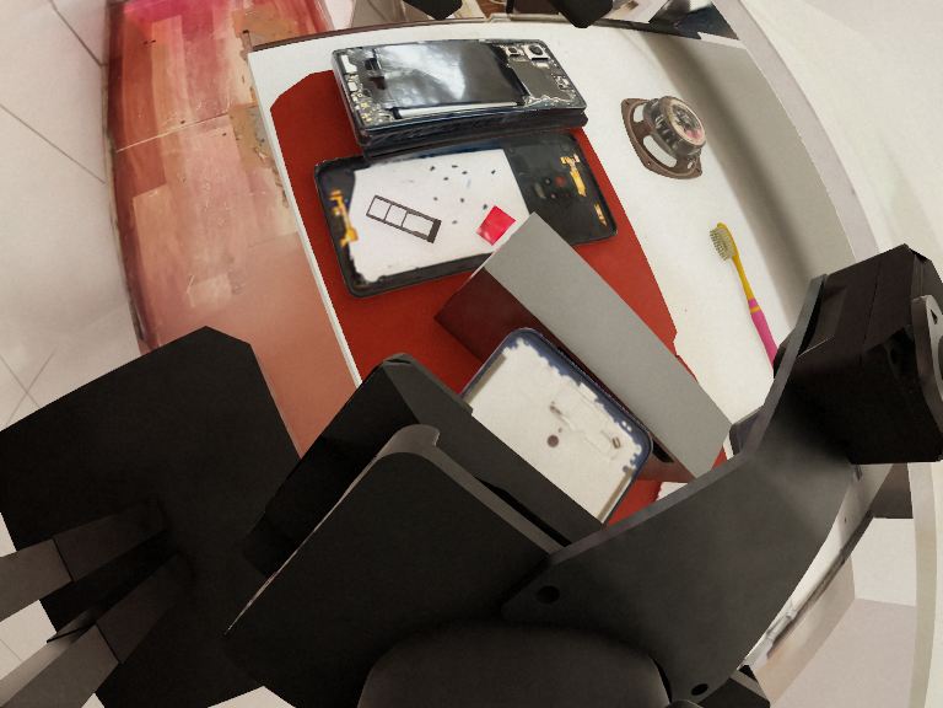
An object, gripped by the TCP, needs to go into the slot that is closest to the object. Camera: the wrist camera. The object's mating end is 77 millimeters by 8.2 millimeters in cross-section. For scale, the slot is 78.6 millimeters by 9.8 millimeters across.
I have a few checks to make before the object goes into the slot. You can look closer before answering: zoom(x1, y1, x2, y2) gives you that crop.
zoom(440, 180, 750, 490)
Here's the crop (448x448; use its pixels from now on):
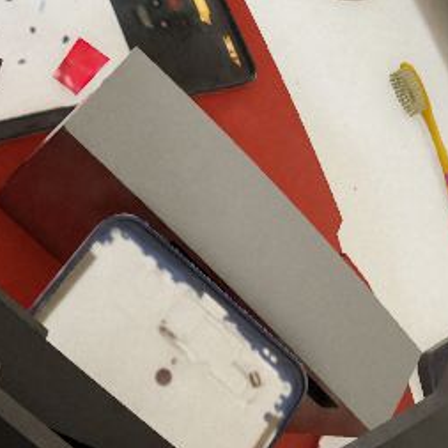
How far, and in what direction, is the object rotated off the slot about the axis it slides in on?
4 degrees counterclockwise
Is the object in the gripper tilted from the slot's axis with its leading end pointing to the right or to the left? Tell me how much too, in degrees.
1 degree right
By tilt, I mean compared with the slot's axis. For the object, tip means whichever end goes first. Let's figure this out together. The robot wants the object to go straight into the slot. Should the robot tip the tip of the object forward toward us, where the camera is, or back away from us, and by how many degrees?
Back away from us, 4 degrees.
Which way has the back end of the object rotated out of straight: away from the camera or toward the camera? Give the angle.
Away from the camera, 4°
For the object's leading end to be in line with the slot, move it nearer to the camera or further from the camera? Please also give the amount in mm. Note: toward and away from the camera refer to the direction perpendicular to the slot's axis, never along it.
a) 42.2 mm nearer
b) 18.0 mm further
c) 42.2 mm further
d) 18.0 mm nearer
b
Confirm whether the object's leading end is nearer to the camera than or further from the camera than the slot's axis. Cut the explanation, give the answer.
nearer
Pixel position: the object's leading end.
(219, 294)
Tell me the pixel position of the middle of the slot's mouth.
(254, 331)
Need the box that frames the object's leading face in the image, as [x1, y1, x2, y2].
[126, 210, 307, 369]
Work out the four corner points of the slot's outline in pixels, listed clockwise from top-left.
(157, 247), (173, 240), (340, 408), (320, 407)
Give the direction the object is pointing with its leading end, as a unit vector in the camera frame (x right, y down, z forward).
[0.61, -0.74, 0.27]
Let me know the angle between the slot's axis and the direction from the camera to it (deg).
65
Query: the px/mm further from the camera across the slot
1.4
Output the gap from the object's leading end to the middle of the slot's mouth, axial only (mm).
4.7
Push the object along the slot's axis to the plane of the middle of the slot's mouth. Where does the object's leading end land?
(228, 281)
